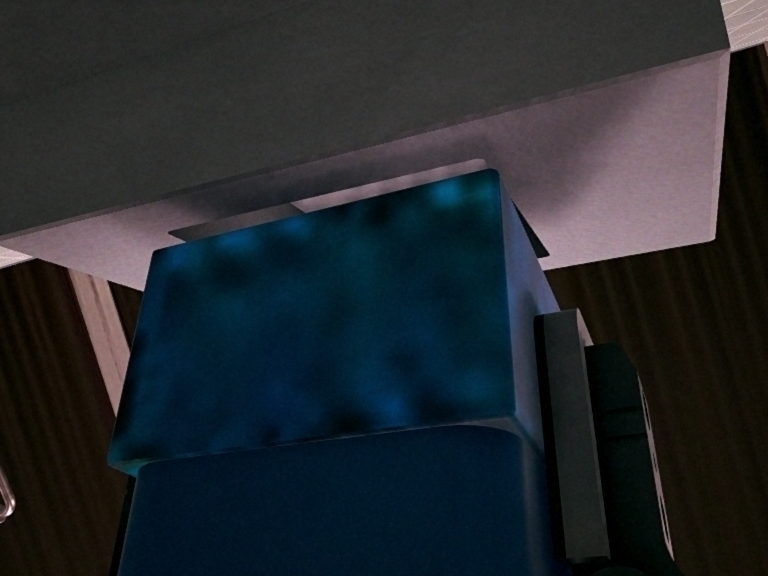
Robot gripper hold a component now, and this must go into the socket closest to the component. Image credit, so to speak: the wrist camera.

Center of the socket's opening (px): x=378, y=245
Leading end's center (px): x=383, y=301
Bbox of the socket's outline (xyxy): [164, 157, 551, 298]
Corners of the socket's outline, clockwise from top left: x=164, y=232, x=482, y=157, x=551, y=256, x=316, y=298
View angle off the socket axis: 71.5°
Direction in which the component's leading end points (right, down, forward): [0.02, -0.86, 0.51]
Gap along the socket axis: 16.2 mm
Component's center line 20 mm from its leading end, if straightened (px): x=391, y=404
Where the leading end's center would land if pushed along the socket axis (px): x=377, y=223
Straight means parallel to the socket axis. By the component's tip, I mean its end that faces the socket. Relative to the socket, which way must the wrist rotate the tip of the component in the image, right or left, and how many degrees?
Left, 5.1 degrees
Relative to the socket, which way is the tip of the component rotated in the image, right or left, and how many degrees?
Right, 5.1 degrees
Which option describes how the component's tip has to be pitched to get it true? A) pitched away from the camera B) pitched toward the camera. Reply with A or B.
B
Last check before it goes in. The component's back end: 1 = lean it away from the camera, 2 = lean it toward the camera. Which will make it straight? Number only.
1
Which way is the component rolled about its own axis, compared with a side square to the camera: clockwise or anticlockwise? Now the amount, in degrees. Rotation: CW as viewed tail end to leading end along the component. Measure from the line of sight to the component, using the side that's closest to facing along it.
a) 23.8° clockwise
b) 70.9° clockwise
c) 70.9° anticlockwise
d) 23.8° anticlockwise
d
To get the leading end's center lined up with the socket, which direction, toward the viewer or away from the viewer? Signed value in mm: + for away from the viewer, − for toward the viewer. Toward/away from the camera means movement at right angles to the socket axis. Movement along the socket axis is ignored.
13.7
